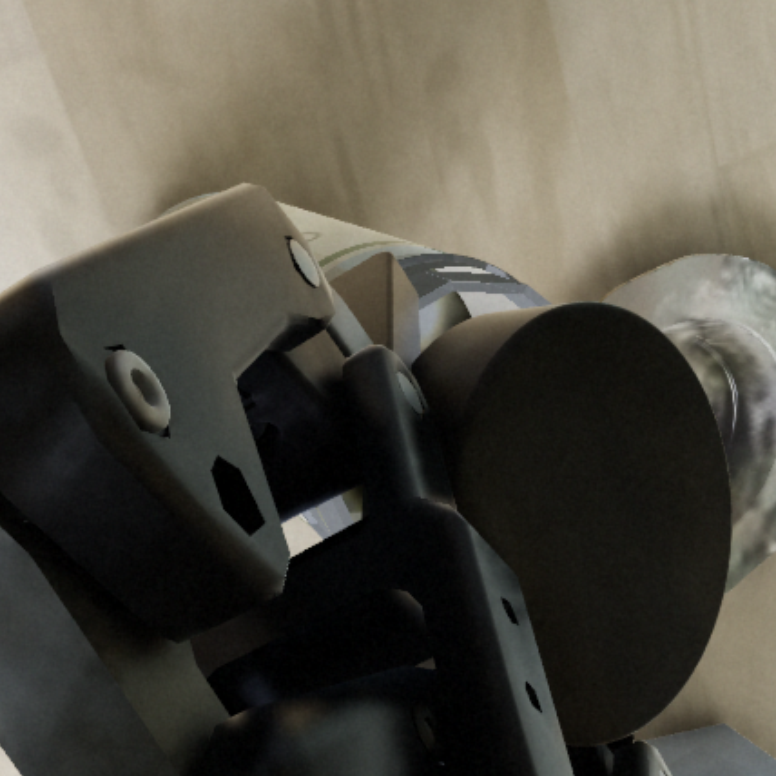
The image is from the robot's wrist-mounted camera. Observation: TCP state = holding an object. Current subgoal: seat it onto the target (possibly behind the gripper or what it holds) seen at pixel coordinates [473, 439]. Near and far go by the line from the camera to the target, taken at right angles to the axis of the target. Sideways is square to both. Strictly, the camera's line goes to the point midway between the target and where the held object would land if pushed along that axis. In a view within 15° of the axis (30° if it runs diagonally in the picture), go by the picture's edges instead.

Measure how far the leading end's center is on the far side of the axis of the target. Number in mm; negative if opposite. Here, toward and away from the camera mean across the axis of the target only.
-5.8
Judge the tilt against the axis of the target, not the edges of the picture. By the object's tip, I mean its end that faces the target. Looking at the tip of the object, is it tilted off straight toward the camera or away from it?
Toward
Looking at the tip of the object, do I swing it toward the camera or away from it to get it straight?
Away
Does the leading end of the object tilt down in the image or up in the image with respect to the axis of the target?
Down
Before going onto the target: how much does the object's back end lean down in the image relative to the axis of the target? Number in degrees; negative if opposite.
-21.4
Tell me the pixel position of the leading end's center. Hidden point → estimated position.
(518, 525)
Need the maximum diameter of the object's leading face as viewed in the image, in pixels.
423
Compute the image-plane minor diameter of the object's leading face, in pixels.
288
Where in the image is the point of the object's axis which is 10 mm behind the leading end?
(581, 525)
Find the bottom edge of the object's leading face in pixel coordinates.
(466, 728)
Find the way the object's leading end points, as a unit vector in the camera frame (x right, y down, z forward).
[-0.68, -0.04, 0.73]
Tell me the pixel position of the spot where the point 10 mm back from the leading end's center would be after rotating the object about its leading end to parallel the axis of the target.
(560, 550)
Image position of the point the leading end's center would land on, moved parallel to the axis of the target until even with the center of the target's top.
(417, 465)
